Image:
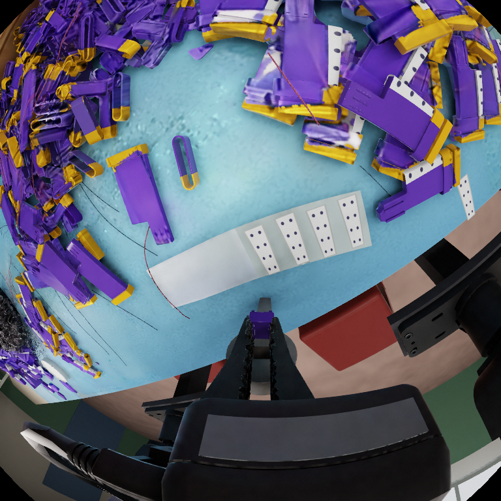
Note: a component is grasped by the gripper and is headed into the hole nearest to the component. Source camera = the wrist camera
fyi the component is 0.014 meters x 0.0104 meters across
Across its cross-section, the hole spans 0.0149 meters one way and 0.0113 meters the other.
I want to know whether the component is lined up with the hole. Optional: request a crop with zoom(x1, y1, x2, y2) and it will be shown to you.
zoom(230, 280, 330, 380)
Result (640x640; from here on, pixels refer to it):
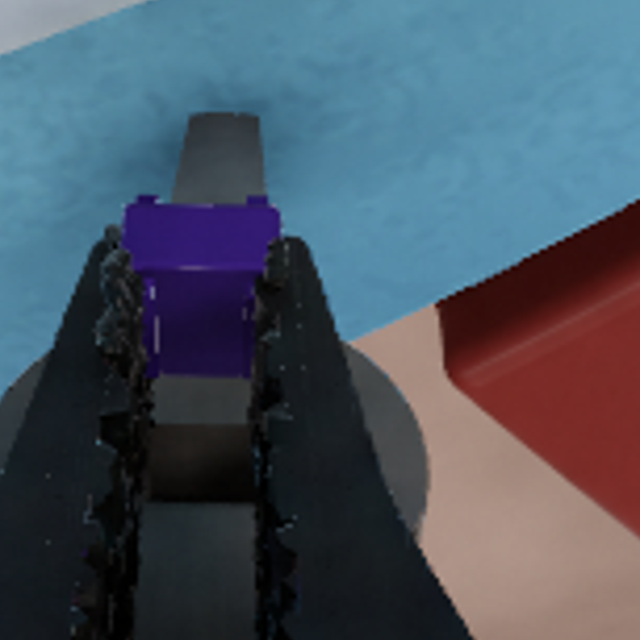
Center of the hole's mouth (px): (200, 463)
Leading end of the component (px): (202, 348)
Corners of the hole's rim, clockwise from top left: (137, 422), (269, 425), (266, 505), (128, 500)
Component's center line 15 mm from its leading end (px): (201, 281)
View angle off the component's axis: 25 deg
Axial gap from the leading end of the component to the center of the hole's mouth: 21 mm
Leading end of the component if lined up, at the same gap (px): (197, 344)
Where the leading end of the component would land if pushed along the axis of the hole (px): (205, 467)

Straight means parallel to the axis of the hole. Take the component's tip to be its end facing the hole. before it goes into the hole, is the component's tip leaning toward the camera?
no

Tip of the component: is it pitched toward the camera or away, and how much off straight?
Away, 16°

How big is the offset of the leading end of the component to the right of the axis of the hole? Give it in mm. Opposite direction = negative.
0

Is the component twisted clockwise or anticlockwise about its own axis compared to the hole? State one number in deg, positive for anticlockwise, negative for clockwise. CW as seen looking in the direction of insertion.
1
